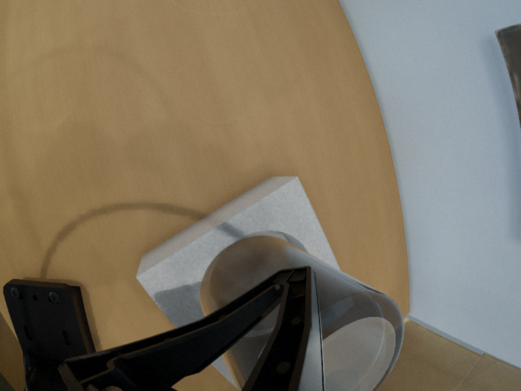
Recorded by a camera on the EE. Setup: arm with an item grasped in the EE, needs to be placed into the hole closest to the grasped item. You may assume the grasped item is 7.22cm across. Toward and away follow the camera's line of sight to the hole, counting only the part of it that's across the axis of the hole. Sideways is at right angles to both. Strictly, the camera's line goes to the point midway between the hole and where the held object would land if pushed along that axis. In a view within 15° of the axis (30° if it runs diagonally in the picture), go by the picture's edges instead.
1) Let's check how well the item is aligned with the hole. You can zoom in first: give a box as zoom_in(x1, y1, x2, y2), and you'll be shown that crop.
zoom_in(100, 141, 350, 391)
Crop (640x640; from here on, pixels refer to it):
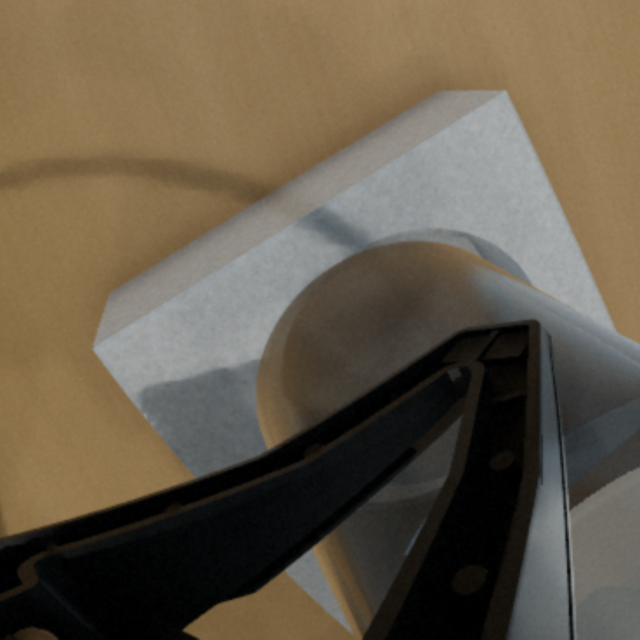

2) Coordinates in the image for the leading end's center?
(405, 386)

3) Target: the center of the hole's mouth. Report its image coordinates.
(422, 366)

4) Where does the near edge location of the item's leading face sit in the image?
(312, 280)

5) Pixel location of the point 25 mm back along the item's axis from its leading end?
(448, 432)

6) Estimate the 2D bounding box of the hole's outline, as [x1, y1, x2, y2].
[281, 228, 544, 485]

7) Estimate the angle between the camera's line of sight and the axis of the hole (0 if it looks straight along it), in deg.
31

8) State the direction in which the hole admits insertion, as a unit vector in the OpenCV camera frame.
[-0.34, -0.06, 0.94]

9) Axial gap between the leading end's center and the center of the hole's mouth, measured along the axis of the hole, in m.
0.016 m

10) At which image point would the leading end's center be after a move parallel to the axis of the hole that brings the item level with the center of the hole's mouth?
(385, 361)

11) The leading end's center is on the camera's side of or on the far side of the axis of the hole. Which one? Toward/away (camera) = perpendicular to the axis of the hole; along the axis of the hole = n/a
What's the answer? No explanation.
camera's side

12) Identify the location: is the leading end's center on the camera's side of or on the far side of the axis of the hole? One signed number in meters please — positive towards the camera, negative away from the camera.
+0.009
